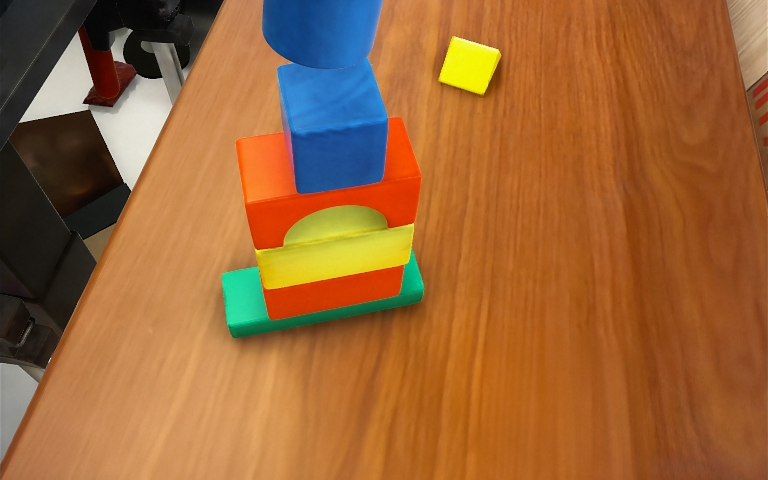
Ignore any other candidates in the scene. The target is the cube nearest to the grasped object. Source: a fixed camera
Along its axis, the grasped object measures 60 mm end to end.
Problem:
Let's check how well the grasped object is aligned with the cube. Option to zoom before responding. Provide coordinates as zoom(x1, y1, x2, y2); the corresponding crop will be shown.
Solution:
zoom(240, 0, 490, 250)
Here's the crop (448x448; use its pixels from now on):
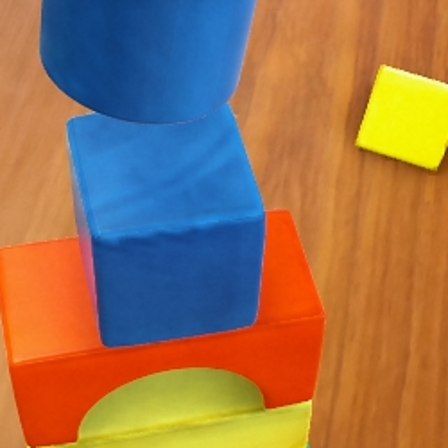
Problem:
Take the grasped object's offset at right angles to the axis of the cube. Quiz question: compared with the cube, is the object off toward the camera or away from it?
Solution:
Toward it
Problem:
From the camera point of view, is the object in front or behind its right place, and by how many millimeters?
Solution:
In front, 1.9 mm
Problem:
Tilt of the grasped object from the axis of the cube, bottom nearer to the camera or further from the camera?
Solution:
Nearer
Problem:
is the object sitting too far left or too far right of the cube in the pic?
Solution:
too far left
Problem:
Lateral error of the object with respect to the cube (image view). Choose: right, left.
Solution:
Left
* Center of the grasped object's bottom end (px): [140, 64]
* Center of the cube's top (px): [163, 161]
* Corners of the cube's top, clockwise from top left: [62, 112], [228, 92], [269, 213], [90, 239]
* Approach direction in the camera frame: [-0.05, 0.55, 0.84]
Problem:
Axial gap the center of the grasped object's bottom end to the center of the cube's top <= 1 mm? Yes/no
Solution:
No
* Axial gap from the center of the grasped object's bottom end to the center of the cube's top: 21.8 mm
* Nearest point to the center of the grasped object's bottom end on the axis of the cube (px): [160, 55]
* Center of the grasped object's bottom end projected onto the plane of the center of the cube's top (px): [145, 170]
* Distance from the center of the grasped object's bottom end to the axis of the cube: 3.6 mm
